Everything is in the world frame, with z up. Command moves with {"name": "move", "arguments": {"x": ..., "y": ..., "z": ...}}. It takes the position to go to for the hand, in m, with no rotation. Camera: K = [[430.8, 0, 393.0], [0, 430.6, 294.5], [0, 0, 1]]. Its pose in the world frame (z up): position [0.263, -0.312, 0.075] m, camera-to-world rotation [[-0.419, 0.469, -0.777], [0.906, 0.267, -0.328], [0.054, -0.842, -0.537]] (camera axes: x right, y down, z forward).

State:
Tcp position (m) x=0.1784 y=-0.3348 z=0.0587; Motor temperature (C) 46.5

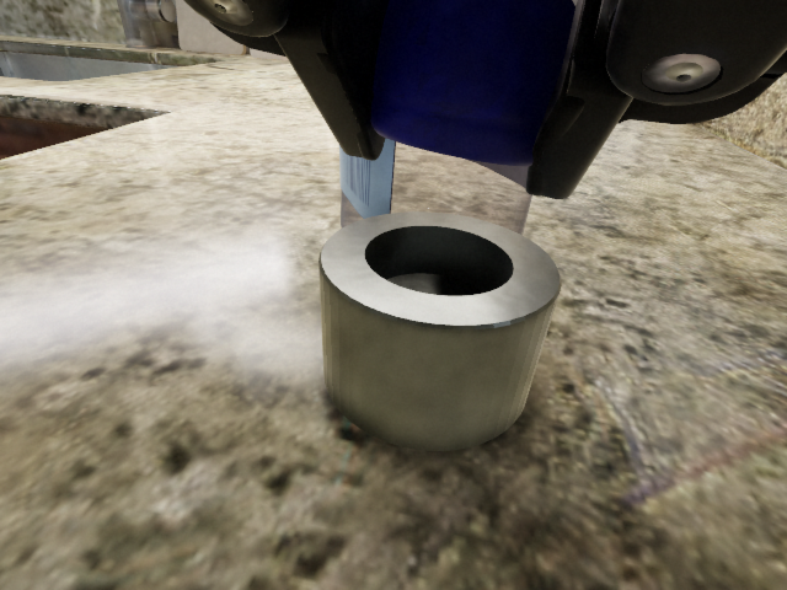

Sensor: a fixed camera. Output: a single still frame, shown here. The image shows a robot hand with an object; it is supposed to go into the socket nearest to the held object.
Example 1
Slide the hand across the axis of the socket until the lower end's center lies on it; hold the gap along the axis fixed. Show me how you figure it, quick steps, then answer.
Now at x=0.1784 y=-0.3348 z=0.0587
Move by x=-0.0068 y=-0.0026 z=0.0000
x: 0.1784 - 0.0068 = 0.1716
y: -0.3348 - 0.0026 = -0.3374
z: 0.0587 + 0.0000 = 0.0587
So: {"name": "move", "arguments": {"x": 0.1716, "y": -0.3374, "z": 0.0587}}
